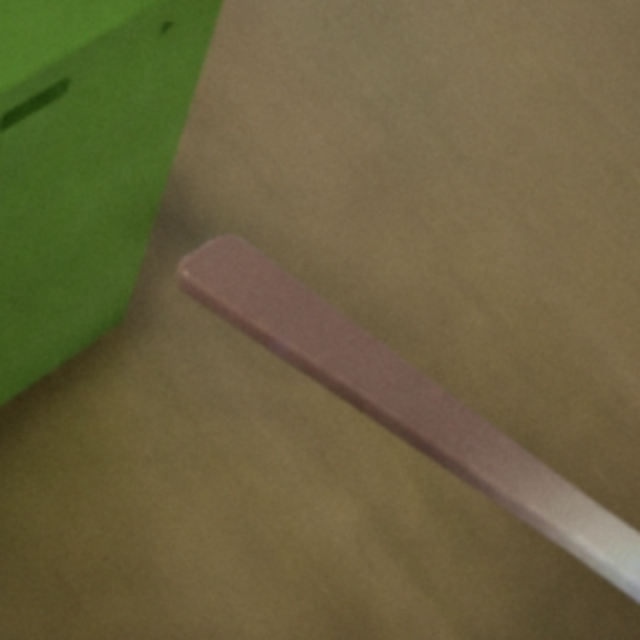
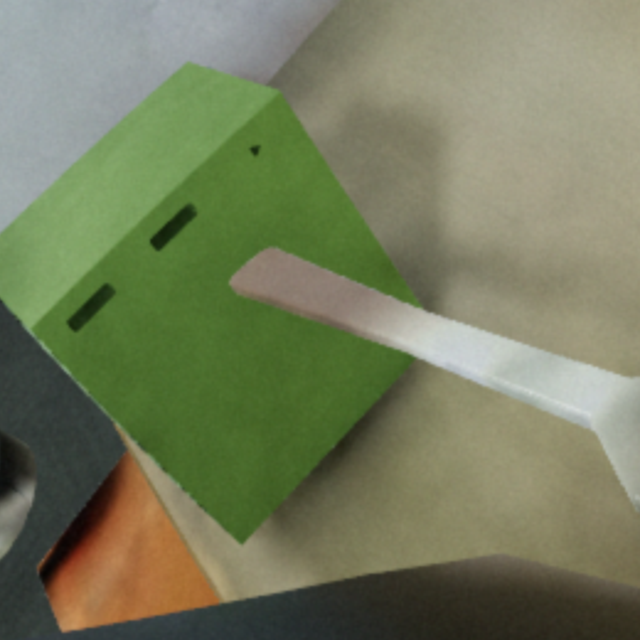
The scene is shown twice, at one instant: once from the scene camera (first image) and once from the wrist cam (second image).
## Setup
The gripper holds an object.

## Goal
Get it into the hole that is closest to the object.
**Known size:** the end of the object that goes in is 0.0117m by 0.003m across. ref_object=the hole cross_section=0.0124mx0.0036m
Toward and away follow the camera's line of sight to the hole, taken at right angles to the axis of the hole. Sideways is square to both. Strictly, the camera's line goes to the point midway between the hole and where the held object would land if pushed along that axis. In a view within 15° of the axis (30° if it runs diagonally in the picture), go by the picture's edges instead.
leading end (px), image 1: [197, 254]
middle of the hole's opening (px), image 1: [34, 104]
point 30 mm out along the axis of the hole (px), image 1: [200, 251]
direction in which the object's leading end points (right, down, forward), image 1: [-0.75, -0.53, 0.39]
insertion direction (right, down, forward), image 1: [-0.71, -0.63, 0.32]
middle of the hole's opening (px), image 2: [173, 226]
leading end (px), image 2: [249, 268]
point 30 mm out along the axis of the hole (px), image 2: [239, 265]
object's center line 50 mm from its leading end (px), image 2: [384, 320]
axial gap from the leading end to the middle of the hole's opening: 28.7 mm
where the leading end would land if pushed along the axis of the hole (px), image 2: [186, 231]
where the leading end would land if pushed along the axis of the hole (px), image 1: [40, 114]

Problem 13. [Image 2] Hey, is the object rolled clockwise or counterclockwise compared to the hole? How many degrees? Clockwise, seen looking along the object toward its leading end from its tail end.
clockwise, 5 deg

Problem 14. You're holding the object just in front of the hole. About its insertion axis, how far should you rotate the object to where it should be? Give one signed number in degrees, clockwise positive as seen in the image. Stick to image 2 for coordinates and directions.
-5°

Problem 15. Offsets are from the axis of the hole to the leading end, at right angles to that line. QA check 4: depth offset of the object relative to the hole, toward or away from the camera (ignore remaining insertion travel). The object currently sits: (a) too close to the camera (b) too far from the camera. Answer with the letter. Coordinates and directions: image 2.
b

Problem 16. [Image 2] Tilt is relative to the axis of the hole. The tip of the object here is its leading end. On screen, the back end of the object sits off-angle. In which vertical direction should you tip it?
Down

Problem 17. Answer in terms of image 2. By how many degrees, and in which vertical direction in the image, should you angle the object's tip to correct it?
4° up

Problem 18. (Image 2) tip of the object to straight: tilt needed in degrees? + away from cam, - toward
-6°

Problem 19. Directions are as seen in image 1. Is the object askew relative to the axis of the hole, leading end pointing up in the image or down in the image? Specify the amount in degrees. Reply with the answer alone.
down, 6 deg
